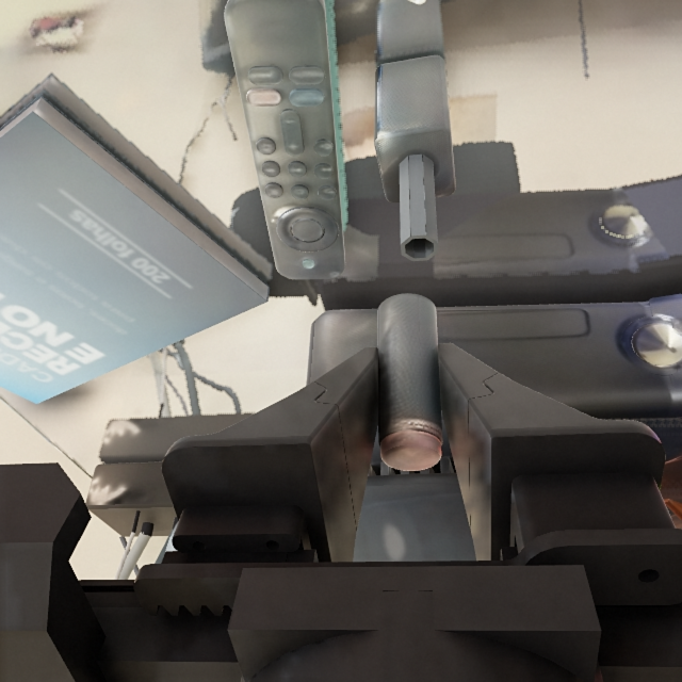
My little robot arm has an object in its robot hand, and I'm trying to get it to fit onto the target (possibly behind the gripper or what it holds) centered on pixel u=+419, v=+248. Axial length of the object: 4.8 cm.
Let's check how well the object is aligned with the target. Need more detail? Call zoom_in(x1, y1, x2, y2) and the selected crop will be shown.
zoom_in(230, 120, 610, 500)
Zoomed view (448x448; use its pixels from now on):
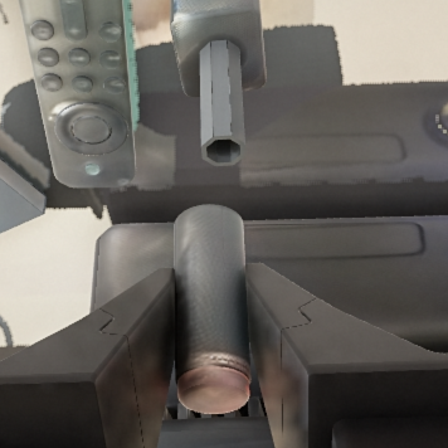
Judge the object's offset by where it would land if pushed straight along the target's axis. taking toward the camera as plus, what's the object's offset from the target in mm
+7 mm
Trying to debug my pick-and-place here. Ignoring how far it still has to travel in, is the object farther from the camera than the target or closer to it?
Closer
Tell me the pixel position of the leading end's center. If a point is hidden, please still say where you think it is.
(208, 226)
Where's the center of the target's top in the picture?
(223, 151)
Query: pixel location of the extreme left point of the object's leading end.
(174, 227)
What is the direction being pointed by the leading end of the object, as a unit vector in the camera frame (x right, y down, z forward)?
[0.04, -0.81, 0.59]
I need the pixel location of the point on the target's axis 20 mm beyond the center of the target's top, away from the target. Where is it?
(225, 207)
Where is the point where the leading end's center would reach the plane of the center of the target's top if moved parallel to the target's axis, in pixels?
(206, 134)
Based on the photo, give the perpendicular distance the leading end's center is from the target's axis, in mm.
8 mm
